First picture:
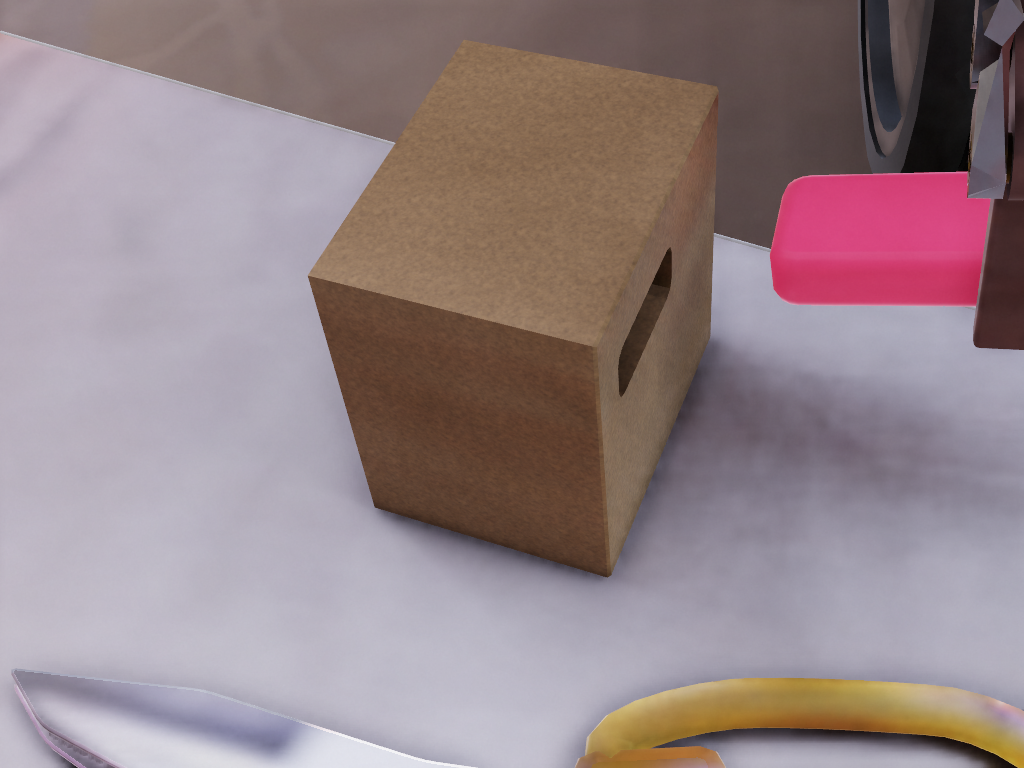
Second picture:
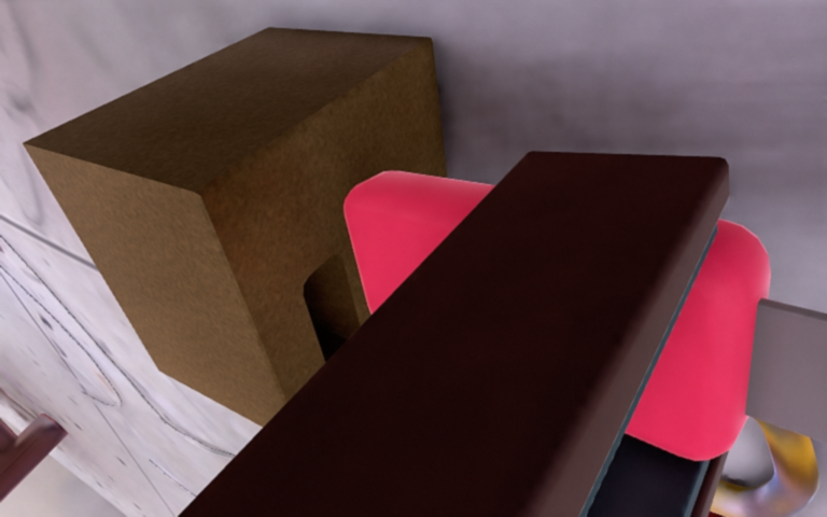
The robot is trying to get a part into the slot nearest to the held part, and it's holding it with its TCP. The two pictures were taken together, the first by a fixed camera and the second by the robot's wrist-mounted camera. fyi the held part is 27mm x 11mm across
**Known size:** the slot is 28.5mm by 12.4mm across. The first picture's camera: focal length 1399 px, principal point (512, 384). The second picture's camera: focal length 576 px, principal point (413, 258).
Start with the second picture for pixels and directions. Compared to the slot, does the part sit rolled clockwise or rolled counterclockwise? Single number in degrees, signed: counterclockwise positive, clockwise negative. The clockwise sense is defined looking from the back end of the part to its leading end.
-6

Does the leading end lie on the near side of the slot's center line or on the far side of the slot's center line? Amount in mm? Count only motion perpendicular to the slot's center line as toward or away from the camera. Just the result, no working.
near side, 20 mm

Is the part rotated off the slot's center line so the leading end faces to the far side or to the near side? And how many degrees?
far side, 13°

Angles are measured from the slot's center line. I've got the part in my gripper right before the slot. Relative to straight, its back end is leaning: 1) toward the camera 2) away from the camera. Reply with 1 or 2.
1
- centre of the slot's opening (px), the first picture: (646, 321)
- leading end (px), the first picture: (777, 239)
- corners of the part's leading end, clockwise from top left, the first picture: (783, 176), (787, 221), (771, 304), (765, 258)
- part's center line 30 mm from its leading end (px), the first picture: (952, 237)
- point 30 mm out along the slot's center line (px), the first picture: (816, 362)
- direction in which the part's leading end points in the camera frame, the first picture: [-0.94, -0.02, 0.33]
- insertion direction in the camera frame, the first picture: [-0.92, -0.24, 0.30]
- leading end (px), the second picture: (374, 248)
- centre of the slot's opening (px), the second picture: (335, 318)
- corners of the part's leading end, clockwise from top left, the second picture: (334, 194), (380, 171), (407, 294), (367, 322)
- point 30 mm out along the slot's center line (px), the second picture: (460, 365)
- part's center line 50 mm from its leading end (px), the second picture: (673, 335)
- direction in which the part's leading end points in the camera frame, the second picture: [-0.71, -0.21, 0.67]
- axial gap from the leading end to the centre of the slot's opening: 16 mm
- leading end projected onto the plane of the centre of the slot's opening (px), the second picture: (302, 227)
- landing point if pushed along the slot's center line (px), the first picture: (689, 220)

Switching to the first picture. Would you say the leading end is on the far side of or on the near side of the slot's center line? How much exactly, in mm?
far side, 15 mm

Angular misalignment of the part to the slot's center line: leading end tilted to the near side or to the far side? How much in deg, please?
far side, 1°

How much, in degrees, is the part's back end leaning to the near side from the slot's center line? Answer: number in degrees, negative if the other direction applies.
1
